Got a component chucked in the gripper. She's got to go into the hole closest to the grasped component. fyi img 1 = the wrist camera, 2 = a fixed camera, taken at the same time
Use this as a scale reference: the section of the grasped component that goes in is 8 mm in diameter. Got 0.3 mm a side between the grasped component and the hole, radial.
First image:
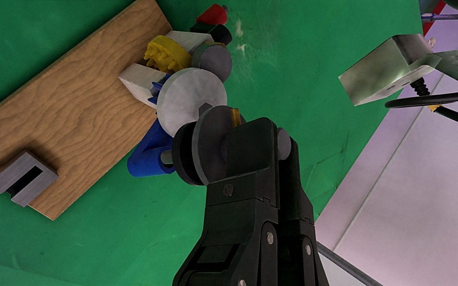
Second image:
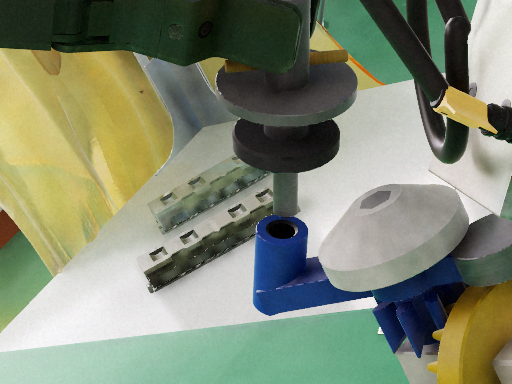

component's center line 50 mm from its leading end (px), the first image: (231, 149)
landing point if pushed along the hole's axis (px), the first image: (161, 157)
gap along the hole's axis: 3.1 mm

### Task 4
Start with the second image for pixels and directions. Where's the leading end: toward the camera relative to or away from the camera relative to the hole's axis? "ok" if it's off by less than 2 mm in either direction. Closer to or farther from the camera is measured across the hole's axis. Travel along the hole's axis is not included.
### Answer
away

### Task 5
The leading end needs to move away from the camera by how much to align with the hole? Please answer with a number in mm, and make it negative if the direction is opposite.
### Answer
-5.3
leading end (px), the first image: (165, 157)
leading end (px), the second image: (285, 212)
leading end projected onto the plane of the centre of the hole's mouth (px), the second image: (285, 220)

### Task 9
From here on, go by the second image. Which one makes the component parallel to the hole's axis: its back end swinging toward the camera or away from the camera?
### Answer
toward

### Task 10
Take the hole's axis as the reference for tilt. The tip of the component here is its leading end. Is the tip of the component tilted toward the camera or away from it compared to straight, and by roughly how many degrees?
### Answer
Toward the camera, 1.9°
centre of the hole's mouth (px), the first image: (168, 159)
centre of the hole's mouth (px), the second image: (282, 229)
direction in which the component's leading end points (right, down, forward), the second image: [0.00, 0.84, 0.54]
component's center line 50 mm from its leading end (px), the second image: (286, 76)
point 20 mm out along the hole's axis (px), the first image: (192, 156)

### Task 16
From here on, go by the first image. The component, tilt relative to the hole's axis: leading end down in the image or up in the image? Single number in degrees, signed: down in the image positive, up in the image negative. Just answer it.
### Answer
-0.6
